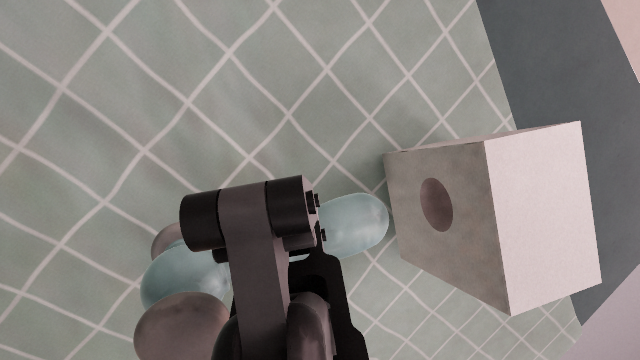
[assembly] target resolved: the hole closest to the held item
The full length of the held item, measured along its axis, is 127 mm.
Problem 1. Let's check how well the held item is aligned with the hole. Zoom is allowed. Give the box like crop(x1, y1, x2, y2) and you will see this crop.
crop(180, 0, 540, 360)
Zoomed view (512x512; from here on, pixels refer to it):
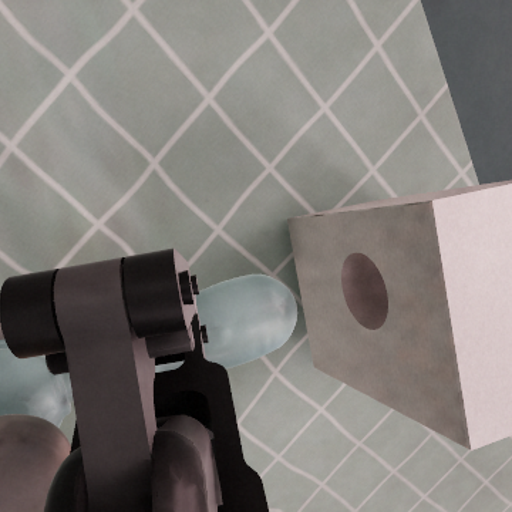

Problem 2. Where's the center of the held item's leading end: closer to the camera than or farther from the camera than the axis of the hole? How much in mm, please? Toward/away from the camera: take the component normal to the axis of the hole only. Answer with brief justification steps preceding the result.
Leading end at (292, 301), hole at (363, 291)
Gap along the axis ≈ 31.1 mm
Pushed straight in, it lands at (360, 284)
Its miss has a component of 0.6 px farther from the camera
Scale that way ≈ 1.35 px/mm
Offset = 0.6 / 1.35 = 0.4 mm
=> Farther, 0.4 mm

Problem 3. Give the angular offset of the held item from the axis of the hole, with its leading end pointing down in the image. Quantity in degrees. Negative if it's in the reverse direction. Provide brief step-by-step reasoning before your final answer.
Leading end at (292, 301)
50 mm back along its center line: (173, 343)
If it were straight, that would be at (169, 332)
The difference has a component of 11.8 px down in the image
At about 2.77 px/mm, that's 11.8 / 2.77 = 4.3 mm
Its tail end leans asin(4.3 / 50) = 5° that way, so its leading end points up in the image
=> -5

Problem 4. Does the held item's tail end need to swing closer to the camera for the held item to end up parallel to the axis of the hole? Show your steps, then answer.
If it were straight, the held item would be seen about 66° from end-on
It's seen about 64° from end-on
Its tail end leans 66 - 64 = 2° closer to the camera, so its leading end points farther from the camera
=> No

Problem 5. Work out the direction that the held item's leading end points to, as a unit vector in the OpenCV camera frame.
[0.92, -0.28, 0.29]

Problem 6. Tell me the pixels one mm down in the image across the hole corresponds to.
2.5
